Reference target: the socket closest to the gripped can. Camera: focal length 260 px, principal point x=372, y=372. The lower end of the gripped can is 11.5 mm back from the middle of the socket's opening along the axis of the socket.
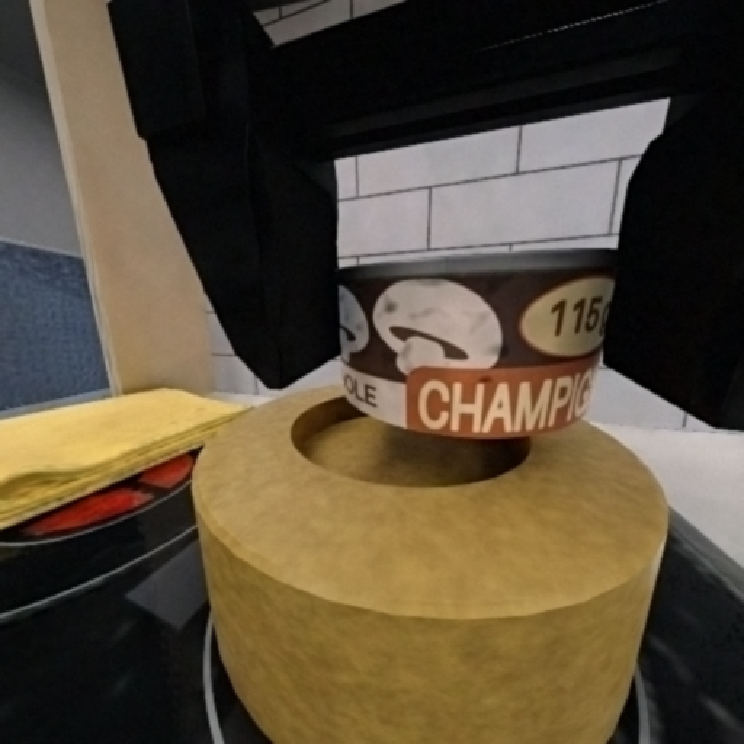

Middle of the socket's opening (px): x=404, y=418
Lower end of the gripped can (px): x=450, y=379
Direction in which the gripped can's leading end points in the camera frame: [0.04, 0.95, 0.31]
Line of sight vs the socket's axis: 68.7°
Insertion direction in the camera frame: [0.01, 0.98, 0.19]
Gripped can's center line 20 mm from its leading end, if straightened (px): x=454, y=310
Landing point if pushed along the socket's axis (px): x=448, y=416

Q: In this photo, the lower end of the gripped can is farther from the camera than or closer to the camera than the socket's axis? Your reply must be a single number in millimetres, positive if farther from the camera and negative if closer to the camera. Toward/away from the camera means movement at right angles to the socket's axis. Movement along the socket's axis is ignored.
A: 4.2

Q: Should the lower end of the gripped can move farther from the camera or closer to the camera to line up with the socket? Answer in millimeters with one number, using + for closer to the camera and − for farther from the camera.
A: 4.2

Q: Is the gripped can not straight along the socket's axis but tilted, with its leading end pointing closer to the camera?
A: No
